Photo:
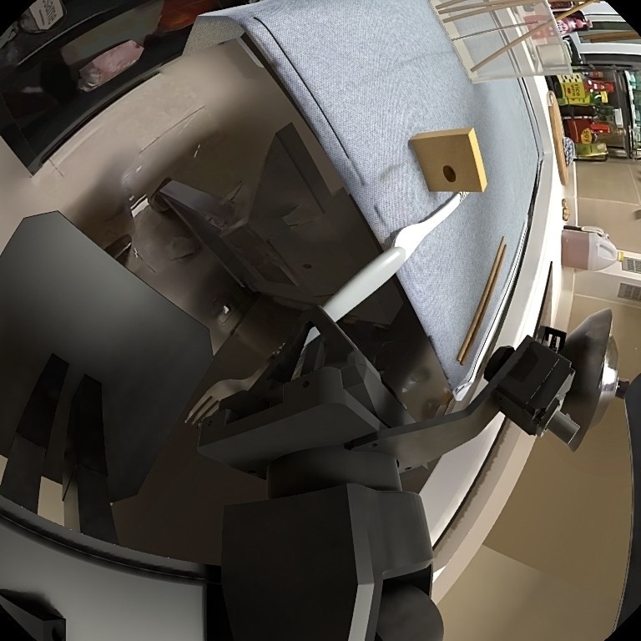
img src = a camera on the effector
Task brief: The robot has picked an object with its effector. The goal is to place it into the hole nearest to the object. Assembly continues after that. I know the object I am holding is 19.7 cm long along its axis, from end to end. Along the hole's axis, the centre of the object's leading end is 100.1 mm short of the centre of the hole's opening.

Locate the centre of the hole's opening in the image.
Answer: (449, 173)

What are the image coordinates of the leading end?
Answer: (404, 249)

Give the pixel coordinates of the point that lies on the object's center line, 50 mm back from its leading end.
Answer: (347, 297)

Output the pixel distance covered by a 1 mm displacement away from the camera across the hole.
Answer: 0.9

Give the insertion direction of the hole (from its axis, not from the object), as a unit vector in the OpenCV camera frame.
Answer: [0.58, -0.75, 0.31]

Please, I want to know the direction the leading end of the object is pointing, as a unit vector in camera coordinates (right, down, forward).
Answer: [0.76, -0.65, -0.06]

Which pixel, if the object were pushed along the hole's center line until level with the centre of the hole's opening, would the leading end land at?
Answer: (452, 178)

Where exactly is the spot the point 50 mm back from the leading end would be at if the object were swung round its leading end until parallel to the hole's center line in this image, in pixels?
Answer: (366, 304)

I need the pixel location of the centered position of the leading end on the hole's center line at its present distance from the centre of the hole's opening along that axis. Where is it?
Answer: (400, 243)

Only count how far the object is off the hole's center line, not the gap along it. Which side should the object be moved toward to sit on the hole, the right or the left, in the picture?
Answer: left

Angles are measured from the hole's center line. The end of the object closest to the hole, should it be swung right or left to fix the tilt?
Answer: It should be swung left.

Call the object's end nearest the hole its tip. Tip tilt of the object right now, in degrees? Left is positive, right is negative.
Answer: -14°

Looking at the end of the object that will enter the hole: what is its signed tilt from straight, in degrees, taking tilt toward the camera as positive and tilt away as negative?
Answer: 20°

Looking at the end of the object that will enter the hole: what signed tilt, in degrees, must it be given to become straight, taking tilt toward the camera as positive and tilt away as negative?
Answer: -20°
